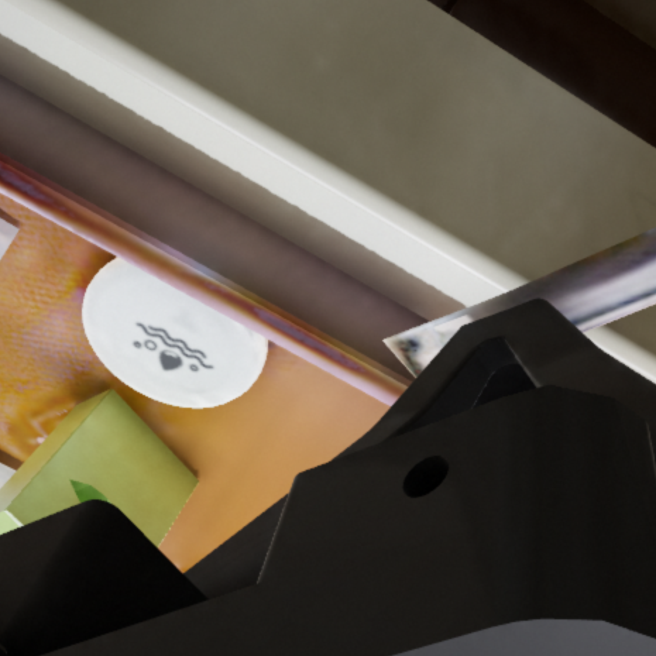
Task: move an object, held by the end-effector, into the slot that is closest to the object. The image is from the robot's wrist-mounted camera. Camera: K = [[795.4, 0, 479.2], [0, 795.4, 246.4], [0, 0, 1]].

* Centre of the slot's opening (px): [97, 503]
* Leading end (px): [407, 371]
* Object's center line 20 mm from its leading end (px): [498, 333]
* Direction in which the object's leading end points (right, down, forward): [-0.85, 0.39, 0.35]
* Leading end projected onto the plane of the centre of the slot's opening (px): [76, 508]
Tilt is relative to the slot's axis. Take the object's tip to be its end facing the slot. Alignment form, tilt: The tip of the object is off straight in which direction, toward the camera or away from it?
The tip is off straight by 1.6° toward the camera.
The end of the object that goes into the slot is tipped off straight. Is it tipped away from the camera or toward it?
toward
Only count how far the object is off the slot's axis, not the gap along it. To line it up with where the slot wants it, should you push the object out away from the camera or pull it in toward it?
Push out
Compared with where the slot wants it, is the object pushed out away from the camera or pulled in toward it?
Pulled in
